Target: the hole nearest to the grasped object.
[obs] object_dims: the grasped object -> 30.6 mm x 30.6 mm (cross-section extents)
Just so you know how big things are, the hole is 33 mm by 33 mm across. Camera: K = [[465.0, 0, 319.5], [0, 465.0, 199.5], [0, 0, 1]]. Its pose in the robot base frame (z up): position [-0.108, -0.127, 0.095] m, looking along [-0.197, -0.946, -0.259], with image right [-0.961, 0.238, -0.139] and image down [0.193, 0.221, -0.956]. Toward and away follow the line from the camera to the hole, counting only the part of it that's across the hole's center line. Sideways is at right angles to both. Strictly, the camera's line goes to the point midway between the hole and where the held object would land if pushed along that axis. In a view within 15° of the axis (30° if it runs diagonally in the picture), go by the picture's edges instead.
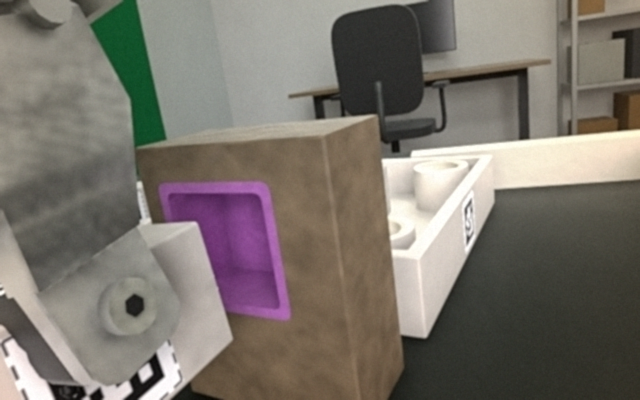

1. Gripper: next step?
Twist the grasped object 5 degrees clockwise, as seen from its back end. Then push it straight in.
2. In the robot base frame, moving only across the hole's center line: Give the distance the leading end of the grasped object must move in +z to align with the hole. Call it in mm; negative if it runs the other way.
+0.2
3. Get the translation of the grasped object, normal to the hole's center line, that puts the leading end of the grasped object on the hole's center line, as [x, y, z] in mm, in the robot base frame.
[-0.1, 0.1, 0.2]
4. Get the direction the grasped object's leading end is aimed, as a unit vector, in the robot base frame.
[-0.66, -0.75, 0.03]
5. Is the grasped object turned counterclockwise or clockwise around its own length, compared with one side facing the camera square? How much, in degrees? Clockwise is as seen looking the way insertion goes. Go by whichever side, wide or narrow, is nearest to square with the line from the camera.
23 degrees clockwise
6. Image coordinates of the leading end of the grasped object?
[171, 281]
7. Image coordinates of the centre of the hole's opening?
[222, 250]
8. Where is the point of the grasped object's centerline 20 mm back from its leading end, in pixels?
[101, 326]
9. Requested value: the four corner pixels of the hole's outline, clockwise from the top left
[166, 192], [260, 192], [281, 310], [190, 297]
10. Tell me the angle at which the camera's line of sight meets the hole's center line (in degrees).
47
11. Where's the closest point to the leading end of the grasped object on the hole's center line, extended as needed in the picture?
[171, 280]
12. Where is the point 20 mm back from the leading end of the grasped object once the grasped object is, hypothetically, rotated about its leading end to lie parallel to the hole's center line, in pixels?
[100, 323]
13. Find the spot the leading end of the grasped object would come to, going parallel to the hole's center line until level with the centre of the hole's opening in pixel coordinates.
[222, 250]
